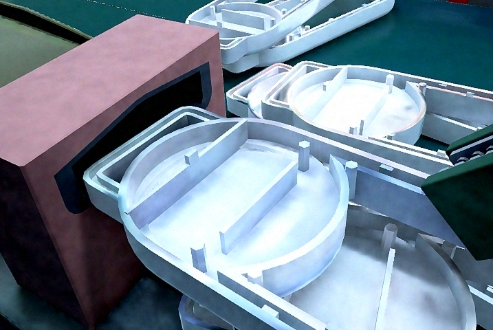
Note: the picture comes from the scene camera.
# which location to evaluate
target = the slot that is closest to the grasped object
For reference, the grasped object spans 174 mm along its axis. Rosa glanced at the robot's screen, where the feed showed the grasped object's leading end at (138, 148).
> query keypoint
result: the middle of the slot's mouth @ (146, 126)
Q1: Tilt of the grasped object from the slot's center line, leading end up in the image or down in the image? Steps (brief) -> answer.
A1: Leading end at (138, 148)
50 mm back along its center line: (262, 208)
If it were straight, that would be at (271, 197)
The difference has a component of 12.5 px down in the image
At about 3.59 px/mm, that's 12.5 / 3.59 = 3.5 mm
Its back end leans asin(3.5 / 50) = 4° that way, so its leading end points up in the image
Answer: Up

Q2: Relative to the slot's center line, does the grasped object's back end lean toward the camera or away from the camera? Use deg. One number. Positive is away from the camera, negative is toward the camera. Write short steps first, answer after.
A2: If it were straight, the grasped object would be seen about 52° from end-on
It's seen about 48° from end-on
Its back end leans 52 - 48 = 4° toward the camera, so its leading end points away from the camera
Answer: -4

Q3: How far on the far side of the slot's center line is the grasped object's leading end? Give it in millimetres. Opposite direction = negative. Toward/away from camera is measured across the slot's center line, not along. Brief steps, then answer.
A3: Leading end at (138, 148), slot at (146, 126)
Gap along the axis ≈ 3.2 mm
Pushed straight in, it lands at (131, 146)
Its miss has a component of 8.3 px toward the camera
Scale that way ≈ 1.88 px/mm
Offset = 8.3 / 1.88 = 4.4 mm
Answer: -4.4

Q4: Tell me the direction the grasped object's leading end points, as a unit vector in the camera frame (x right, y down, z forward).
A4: [-0.78, -0.34, 0.52]

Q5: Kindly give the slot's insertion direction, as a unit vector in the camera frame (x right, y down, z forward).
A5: [-0.84, -0.29, 0.46]

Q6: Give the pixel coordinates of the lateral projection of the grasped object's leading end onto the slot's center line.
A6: (153, 129)
